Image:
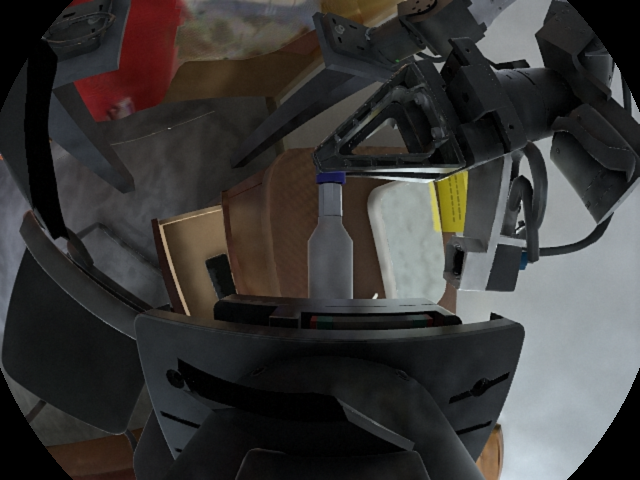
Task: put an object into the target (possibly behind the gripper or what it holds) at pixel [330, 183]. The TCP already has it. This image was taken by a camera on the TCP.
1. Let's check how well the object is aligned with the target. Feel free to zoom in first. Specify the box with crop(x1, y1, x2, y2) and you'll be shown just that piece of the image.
crop(290, 170, 400, 280)
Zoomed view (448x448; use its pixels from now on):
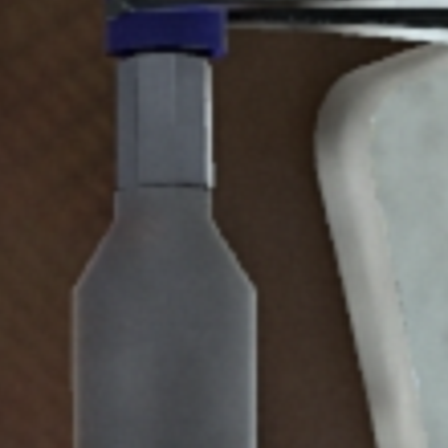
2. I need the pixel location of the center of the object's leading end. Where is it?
[164, 65]
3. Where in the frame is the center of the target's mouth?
[165, 53]
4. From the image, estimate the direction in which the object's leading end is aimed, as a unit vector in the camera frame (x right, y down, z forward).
[-0.01, -1.00, 0.03]
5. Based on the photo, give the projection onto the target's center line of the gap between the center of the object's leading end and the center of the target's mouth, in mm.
2.0 mm
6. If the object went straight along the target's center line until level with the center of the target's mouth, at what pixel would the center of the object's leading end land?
[164, 51]
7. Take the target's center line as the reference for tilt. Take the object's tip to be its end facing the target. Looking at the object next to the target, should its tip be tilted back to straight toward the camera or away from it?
Its tip should be tilted back toward the camera.
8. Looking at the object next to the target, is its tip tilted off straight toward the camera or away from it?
Its tip is tilted off away from the camera.
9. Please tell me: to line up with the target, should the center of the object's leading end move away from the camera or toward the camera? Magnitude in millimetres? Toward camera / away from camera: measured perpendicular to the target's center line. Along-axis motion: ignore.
Hard to tell from this view: somewhere between 7.0 mm toward and 13.0 mm away. I'd look again from closer, or from another side.
